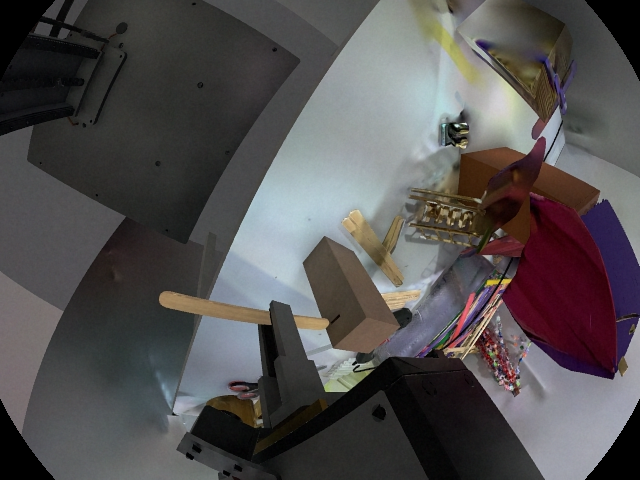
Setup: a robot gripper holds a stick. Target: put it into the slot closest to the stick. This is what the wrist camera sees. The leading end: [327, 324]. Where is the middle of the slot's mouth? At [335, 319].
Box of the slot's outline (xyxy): [330, 313, 340, 325]
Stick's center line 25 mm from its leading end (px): [302, 322]
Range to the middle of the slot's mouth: 19.5 cm
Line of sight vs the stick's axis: 47 degrees
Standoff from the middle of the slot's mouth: 2.7 mm
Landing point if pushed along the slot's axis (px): [330, 325]
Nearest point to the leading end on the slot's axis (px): [332, 318]
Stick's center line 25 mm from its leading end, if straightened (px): [302, 318]
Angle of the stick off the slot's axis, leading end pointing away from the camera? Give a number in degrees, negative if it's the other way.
+3
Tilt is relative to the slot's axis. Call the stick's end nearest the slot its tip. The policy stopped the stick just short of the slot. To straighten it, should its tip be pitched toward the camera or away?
Its tip should be pitched toward the camera.
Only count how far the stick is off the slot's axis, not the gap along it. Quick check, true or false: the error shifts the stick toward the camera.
False
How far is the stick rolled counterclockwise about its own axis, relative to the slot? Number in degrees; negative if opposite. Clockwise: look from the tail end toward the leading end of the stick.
+11
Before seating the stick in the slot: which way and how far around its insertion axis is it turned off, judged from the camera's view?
counterclockwise 11°
